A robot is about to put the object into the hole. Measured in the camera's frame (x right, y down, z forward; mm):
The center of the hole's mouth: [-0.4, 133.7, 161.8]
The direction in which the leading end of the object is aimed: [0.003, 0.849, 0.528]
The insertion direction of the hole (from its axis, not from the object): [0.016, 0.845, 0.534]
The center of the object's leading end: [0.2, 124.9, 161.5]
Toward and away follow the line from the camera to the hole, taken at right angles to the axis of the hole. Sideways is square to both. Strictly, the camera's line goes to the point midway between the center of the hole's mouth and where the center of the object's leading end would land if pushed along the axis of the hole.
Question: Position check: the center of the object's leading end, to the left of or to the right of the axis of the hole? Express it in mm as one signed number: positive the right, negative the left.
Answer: 1
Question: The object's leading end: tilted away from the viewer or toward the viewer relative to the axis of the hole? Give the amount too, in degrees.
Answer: toward, 0.4°
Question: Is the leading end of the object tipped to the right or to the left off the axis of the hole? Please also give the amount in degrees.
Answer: left, 0.7°
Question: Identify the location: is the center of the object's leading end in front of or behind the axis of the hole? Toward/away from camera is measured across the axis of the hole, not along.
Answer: behind
